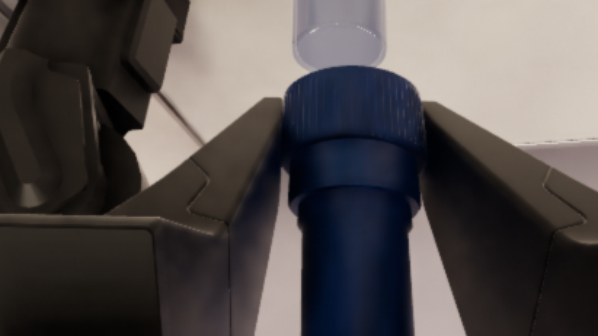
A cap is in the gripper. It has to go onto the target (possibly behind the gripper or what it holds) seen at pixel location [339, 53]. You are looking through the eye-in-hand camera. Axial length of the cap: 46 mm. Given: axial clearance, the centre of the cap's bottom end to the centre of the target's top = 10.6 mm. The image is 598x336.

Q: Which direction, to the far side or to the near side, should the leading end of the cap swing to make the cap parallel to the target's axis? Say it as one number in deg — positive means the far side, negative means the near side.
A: -1

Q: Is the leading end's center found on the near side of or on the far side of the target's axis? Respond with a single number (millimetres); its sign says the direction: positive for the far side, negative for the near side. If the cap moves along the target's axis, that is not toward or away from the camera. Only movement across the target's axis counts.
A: +2.4
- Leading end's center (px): (351, 102)
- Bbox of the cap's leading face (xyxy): [283, 64, 420, 134]
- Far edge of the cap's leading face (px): (351, 134)
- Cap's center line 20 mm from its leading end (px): (353, 198)
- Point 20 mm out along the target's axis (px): (339, 139)
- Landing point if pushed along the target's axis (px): (350, 59)
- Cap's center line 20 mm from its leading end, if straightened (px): (353, 199)
